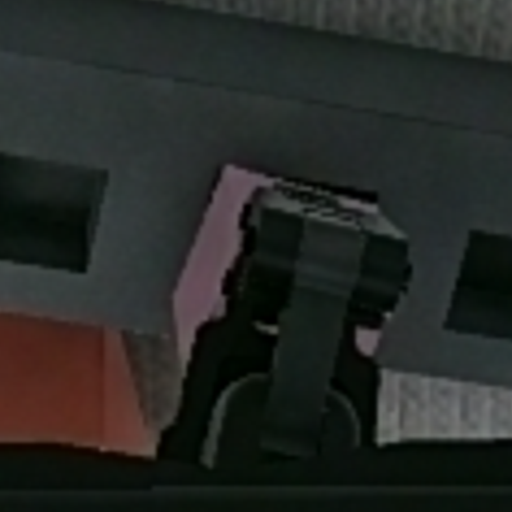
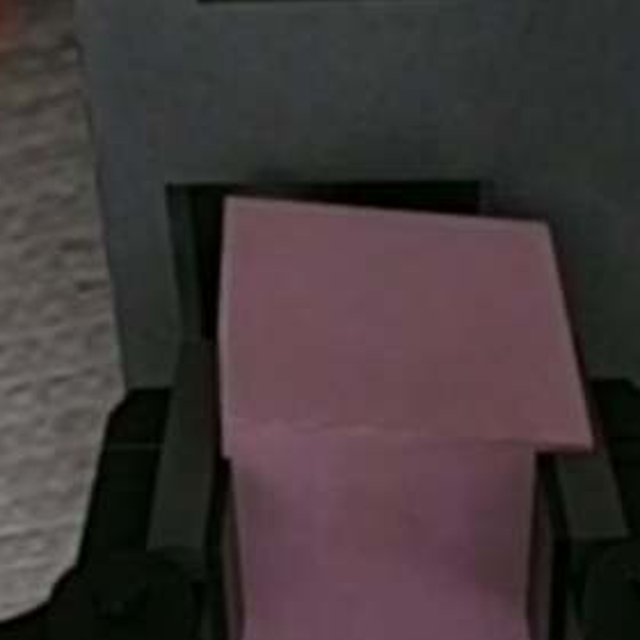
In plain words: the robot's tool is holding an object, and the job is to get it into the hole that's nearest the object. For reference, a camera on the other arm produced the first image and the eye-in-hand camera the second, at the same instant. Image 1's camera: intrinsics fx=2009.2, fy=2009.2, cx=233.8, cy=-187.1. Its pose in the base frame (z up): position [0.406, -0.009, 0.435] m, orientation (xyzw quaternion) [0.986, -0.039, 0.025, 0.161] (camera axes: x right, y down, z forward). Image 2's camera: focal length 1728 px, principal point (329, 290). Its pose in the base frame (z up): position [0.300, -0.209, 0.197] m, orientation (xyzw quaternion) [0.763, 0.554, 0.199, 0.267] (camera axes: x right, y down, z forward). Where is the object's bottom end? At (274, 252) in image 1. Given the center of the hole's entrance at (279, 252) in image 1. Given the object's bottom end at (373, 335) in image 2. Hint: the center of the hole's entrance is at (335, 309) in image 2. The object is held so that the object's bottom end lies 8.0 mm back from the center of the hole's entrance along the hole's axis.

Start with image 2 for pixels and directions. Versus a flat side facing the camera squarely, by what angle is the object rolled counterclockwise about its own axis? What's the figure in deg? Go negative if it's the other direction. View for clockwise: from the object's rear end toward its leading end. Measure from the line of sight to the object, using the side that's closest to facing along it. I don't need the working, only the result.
-7
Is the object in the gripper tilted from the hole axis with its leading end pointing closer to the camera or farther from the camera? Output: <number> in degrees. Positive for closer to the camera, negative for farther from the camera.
-1
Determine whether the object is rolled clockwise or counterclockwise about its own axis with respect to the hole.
clockwise
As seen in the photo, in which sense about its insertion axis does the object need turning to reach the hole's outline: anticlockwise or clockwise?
anticlockwise
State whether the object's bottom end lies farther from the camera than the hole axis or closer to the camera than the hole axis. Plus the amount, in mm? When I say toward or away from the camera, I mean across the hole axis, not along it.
2.7 mm closer
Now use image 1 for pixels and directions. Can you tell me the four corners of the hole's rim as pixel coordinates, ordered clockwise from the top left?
(215, 165), (379, 192), (341, 335), (180, 310)
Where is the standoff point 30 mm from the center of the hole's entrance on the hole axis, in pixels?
(291, 326)
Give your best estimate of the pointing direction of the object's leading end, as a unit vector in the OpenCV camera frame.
[-0.05, -0.32, 0.95]
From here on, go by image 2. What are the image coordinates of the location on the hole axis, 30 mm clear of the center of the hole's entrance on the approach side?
(338, 492)
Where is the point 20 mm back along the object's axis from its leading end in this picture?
(377, 457)
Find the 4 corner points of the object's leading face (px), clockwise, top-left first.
(226, 196), (552, 219), (502, 458), (211, 440)
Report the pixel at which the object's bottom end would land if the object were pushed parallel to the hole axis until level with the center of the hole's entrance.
(371, 290)
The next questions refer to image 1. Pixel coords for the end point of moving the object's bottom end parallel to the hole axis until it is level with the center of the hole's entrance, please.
(271, 233)
